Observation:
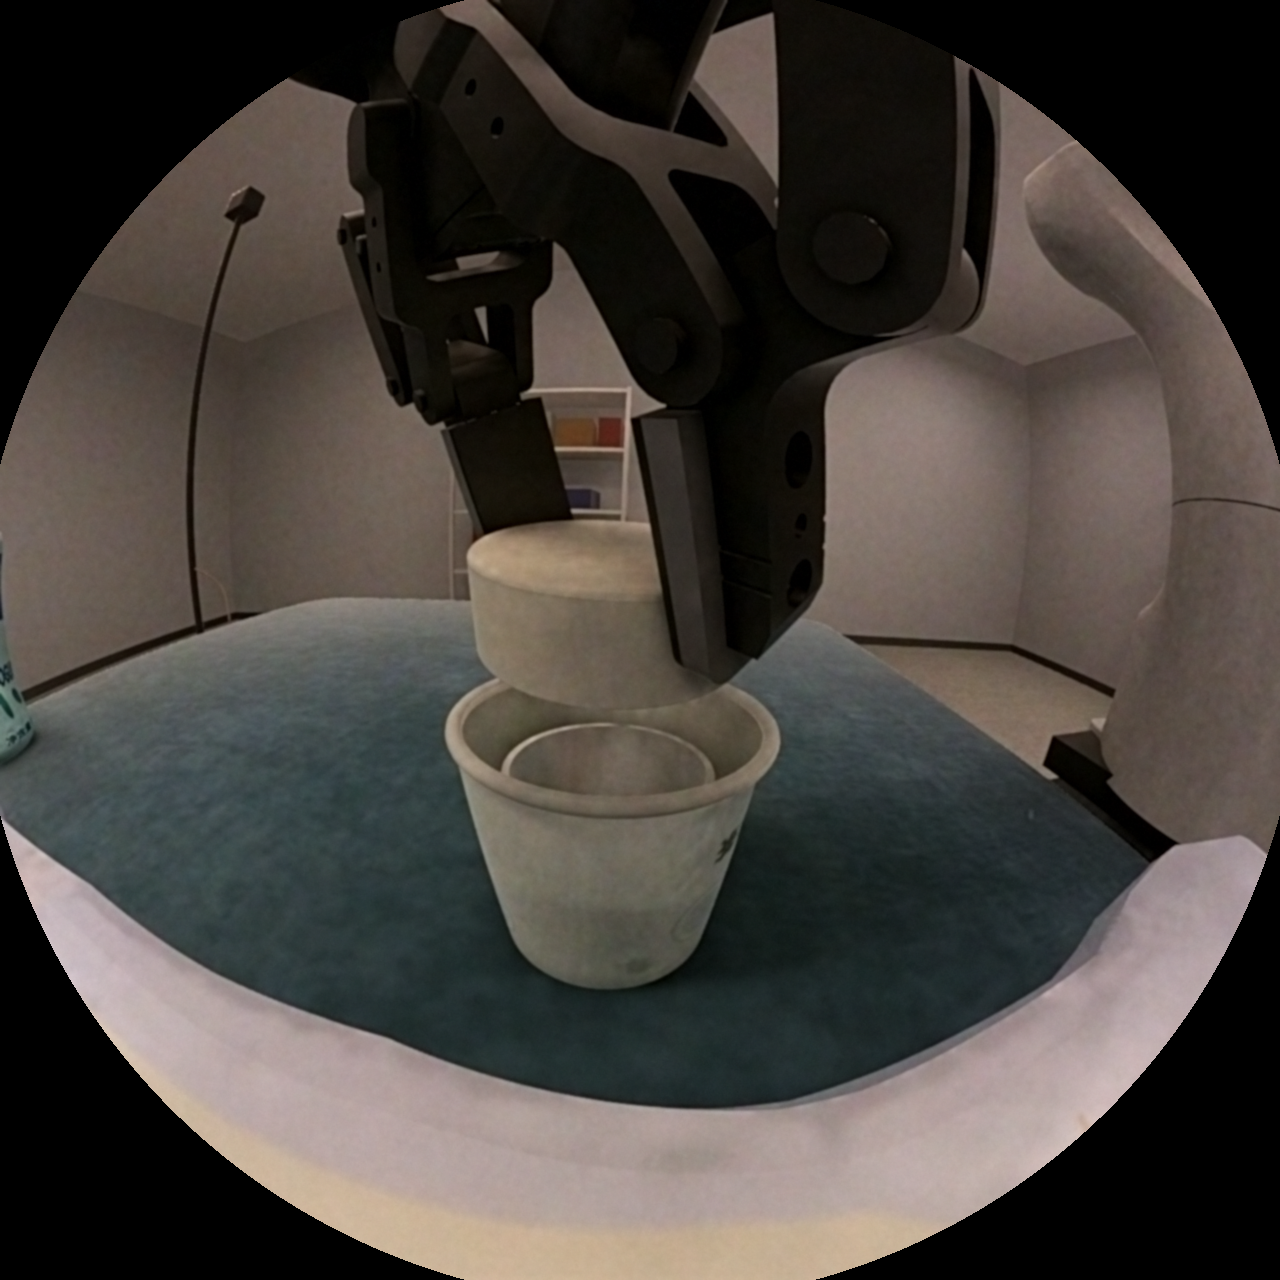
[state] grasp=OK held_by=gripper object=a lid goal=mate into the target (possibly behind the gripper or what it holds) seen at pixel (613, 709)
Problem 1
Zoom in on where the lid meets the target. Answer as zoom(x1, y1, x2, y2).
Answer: zoom(370, 460, 940, 1030)
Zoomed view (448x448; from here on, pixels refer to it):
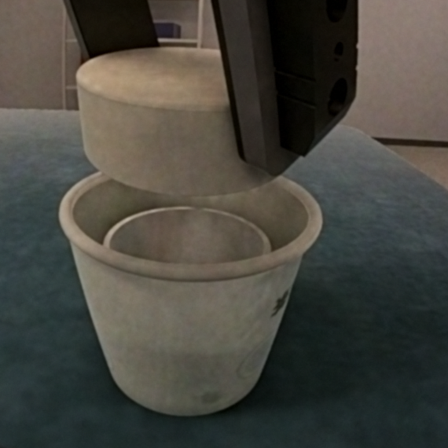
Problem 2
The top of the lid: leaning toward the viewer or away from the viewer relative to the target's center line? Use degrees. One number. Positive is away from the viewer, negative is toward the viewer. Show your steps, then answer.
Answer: Leading end at (188, 139)
10 mm back along its center line: (190, 102)
If it were straight, that would be at (190, 100)
The difference has a component of 1.0 px toward the viewer
At about 0.57 px/mm, that's 1.0 / 0.57 = 1.8 mm
Its top leans asin(1.8 / 10) = 10° that way, so its leading end points away from the viewer
Answer: -10
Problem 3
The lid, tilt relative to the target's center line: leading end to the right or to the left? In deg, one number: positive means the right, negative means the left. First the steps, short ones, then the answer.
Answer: Leading end at (188, 139)
10 mm back along its center line: (190, 102)
If it were straight, that would be at (190, 100)
The difference has a component of 0.7 px to the right
At about 4.04 px/mm, that's 0.7 / 4.04 = 0.2 mm
Its top leans asin(0.2 / 10) = 1° that way, so its leading end points to the left
Answer: -1
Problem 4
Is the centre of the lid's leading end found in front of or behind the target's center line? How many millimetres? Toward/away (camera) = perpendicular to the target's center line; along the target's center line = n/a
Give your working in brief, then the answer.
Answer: Leading end at (188, 139), target at (191, 196)
Gap along the axis ≈ 17.6 mm
Pushed straight in, it lands at (187, 202)
Its miss has a component of 6.4 px toward the viewer
Scale that way ≈ 1.44 px/mm
Offset = 6.4 / 1.44 = 4.4 mm
Answer: in front, 4.4 mm
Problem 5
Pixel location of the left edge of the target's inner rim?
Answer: (75, 191)
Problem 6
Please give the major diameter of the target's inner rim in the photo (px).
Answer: 240 px
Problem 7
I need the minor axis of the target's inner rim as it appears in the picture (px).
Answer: 102 px
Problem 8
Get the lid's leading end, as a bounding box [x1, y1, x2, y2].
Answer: [84, 105, 292, 197]
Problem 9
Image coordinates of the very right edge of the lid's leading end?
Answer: (289, 144)
